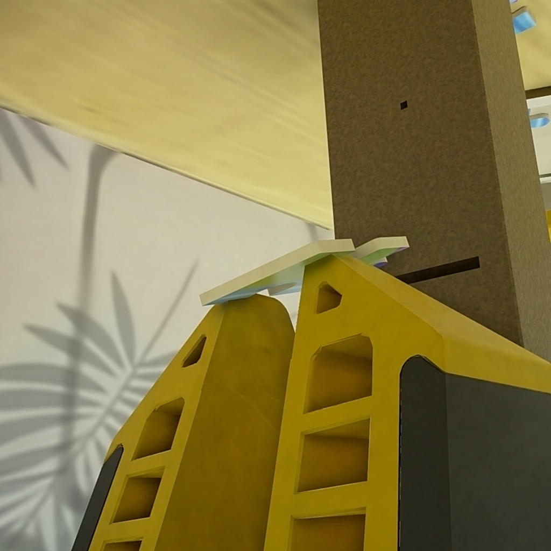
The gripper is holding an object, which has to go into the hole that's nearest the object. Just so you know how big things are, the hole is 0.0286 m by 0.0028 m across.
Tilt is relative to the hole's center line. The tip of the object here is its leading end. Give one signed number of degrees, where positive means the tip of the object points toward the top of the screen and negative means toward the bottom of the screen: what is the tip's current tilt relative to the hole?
12
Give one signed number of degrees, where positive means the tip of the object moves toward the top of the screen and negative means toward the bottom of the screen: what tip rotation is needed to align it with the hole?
-12
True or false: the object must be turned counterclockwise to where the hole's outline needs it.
False
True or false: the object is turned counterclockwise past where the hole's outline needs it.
True
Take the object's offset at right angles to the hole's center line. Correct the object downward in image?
No
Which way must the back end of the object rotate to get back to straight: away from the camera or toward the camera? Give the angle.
Away from the camera, 7°
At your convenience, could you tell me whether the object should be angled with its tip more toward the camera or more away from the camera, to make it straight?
Toward
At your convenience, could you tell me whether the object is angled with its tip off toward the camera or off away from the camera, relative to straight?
Away
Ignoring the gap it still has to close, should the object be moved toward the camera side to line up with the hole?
No
